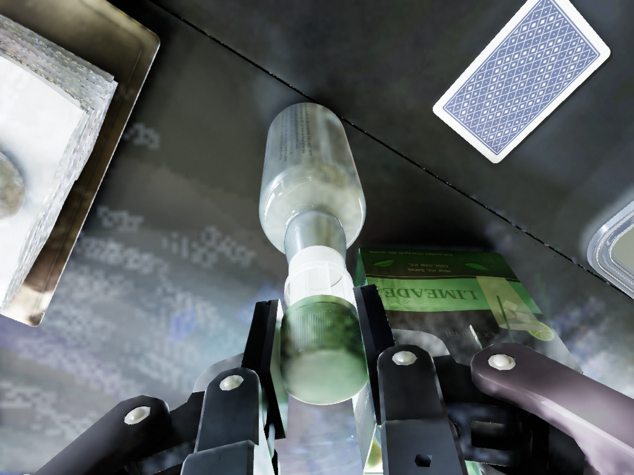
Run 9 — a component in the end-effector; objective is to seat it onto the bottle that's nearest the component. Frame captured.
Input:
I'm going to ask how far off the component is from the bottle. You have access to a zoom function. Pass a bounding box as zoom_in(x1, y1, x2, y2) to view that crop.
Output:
zoom_in(260, 250, 430, 420)
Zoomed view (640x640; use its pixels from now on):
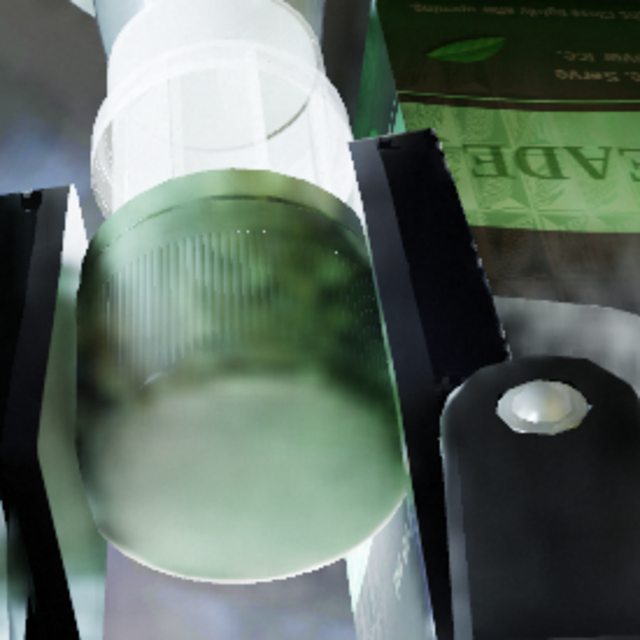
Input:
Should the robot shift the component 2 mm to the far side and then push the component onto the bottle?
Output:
Yes. It's already straight, so go ahead.
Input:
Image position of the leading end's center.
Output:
[230, 282]
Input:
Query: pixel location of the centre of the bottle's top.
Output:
[230, 254]
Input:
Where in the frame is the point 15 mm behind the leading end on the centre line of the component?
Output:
[241, 426]
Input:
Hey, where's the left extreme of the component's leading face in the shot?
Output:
[79, 294]
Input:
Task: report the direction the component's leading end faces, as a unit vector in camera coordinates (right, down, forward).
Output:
[-0.04, -0.54, 0.84]
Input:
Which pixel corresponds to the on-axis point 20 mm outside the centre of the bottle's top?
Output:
[246, 443]
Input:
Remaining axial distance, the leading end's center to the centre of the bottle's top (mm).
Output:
5 mm
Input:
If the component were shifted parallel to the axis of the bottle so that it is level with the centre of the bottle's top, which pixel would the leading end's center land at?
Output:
[227, 239]
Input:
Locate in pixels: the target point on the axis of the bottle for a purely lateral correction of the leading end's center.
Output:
[234, 297]
